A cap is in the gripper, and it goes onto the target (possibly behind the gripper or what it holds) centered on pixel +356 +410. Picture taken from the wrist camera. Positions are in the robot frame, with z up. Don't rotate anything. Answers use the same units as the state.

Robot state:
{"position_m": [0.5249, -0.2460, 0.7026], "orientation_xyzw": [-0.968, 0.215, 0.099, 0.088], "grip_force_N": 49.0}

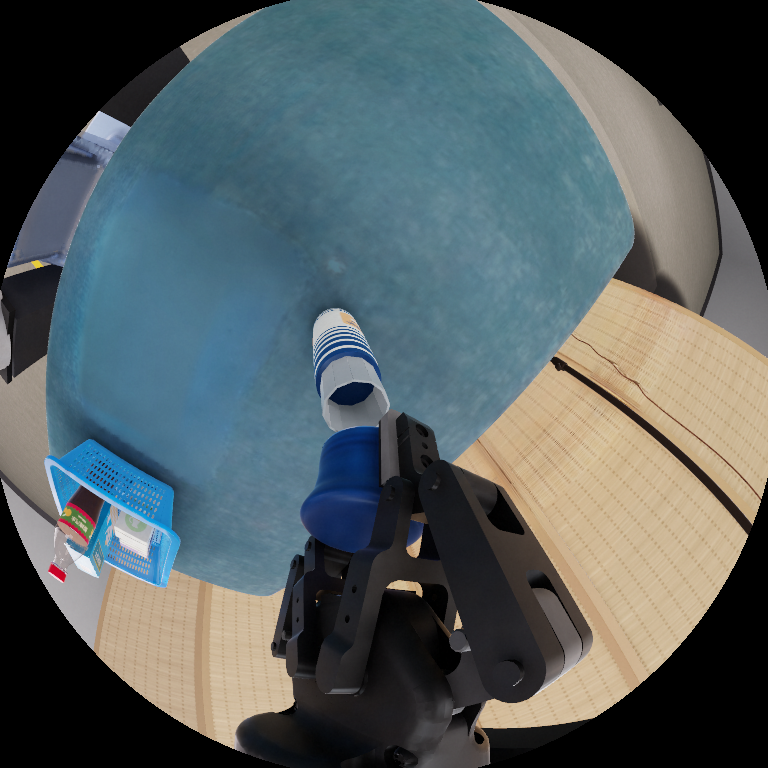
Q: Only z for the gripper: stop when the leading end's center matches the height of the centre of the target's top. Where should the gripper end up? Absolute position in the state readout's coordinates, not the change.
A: [0.5249, -0.2460, 0.6620]
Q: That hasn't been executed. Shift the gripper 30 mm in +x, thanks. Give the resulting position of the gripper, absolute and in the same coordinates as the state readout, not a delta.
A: [0.5549, -0.2460, 0.7026]
